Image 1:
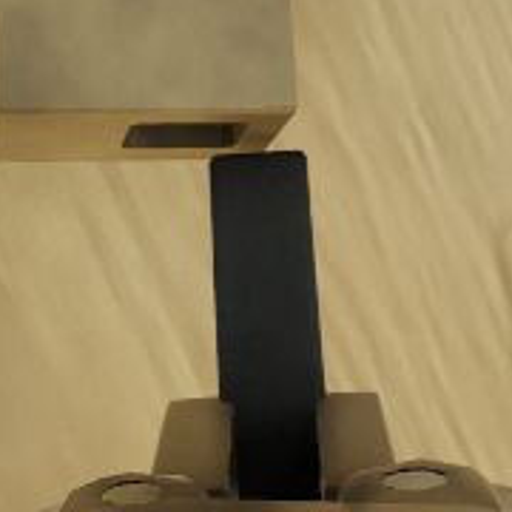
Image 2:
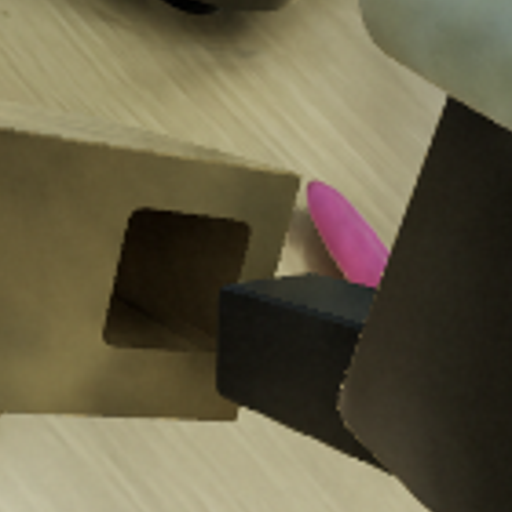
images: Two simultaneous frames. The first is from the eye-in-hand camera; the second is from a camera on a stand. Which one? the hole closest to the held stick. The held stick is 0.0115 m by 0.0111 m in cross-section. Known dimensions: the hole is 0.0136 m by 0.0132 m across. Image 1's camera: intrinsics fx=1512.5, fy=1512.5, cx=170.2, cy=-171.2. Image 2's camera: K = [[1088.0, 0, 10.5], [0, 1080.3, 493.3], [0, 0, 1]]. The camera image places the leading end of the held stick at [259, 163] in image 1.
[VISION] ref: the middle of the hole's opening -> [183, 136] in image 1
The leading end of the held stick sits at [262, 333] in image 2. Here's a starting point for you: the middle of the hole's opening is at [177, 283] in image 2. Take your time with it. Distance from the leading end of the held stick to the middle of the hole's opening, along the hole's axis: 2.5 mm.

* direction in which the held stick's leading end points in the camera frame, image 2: [-0.37, -0.33, 0.87]
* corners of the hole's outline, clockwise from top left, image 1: [129, 123], [251, 122], [233, 147], [119, 148]
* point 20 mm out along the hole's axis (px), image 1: [190, 319]
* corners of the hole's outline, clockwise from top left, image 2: [129, 205], [254, 221], [220, 354], [99, 346]
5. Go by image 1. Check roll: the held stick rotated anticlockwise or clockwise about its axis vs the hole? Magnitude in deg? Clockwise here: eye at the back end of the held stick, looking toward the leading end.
12° anticlockwise
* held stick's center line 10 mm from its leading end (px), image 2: [326, 355]
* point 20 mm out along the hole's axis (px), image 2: [303, 347]
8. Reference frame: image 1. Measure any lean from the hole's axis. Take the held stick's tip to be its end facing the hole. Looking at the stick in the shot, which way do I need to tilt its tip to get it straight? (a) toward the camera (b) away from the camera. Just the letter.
a
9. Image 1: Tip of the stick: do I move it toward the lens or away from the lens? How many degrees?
Toward the lens, 6°
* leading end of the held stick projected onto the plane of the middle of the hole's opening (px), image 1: [257, 141]
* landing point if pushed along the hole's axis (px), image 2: [248, 325]
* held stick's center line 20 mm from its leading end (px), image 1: [270, 342]
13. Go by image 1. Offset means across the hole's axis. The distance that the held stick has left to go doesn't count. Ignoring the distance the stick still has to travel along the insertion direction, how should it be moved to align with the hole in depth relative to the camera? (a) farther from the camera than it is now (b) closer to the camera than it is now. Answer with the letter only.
b
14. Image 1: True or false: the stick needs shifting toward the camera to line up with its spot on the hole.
True
